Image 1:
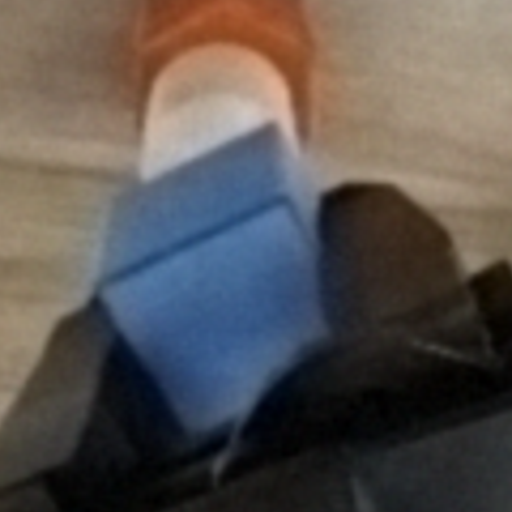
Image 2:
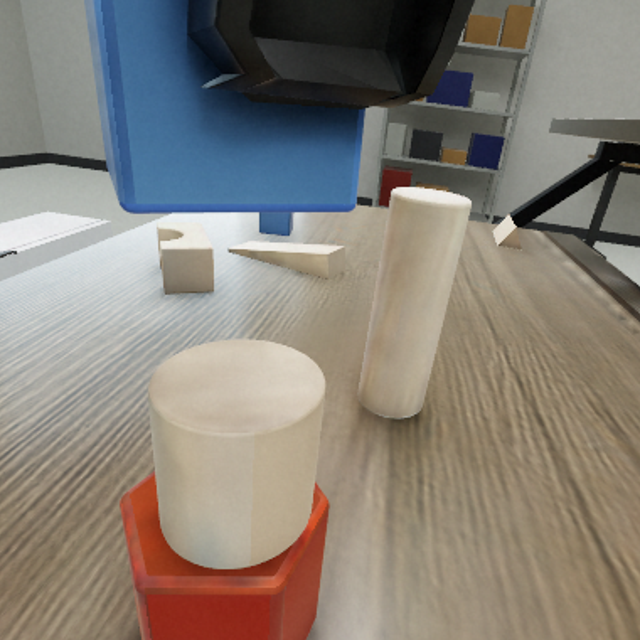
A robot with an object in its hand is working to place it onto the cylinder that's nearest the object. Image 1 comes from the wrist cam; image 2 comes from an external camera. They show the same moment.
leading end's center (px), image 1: [231, 231]
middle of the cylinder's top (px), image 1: [220, 170]
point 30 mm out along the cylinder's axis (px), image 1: [221, 246]
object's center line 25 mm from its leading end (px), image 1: [235, 310]
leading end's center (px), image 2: [223, 190]
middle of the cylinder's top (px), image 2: [241, 377]
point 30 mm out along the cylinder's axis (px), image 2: [241, 196]
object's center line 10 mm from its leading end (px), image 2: [221, 113]
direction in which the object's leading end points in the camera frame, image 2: [-0.10, 0.89, 0.44]
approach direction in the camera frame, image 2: [-0.12, 0.89, 0.44]
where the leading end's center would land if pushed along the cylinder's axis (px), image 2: [226, 371]
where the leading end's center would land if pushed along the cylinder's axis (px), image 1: [228, 156]
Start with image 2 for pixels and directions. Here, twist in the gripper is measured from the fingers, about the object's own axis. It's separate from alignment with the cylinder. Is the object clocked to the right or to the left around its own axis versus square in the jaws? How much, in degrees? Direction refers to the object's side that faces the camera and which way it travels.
left, 1°
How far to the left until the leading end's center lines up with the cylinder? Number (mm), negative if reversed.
-2.4
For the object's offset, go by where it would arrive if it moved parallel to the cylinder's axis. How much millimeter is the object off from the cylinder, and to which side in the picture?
2.4 mm to the left
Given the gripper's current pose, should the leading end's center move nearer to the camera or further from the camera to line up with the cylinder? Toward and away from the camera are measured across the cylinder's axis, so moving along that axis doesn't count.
nearer
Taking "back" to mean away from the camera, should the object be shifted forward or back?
forward
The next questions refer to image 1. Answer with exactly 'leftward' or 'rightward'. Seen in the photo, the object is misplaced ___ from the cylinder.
rightward
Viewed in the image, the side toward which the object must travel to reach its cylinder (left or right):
Left
